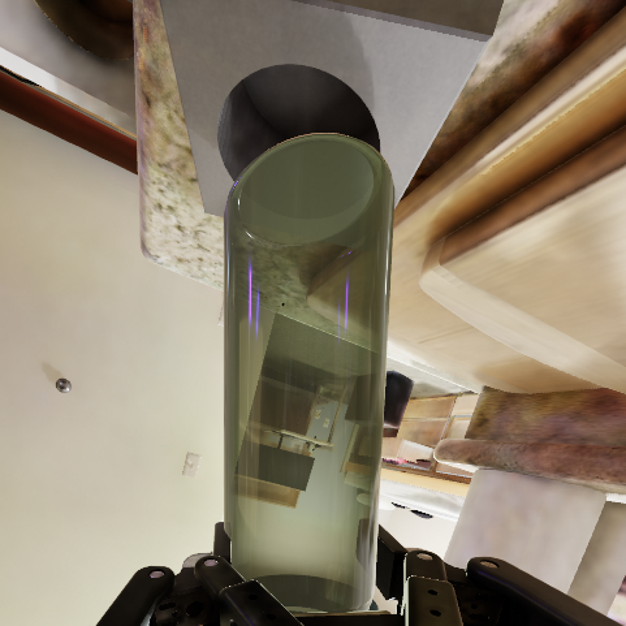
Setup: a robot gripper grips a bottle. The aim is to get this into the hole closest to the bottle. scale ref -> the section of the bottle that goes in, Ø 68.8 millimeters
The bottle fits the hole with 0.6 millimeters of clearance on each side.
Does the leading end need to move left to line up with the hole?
Yes
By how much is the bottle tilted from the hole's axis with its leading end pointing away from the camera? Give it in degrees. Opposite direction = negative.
3
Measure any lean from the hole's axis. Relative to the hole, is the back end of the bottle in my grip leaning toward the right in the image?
Yes
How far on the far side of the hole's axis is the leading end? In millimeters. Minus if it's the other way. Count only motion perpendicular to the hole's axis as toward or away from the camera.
-7.2
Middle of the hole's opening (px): (295, 159)
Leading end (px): (305, 201)
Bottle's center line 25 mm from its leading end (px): (303, 265)
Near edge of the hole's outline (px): (315, 67)
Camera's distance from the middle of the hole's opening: 20.7 cm
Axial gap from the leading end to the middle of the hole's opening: 19.2 mm
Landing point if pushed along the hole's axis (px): (318, 150)
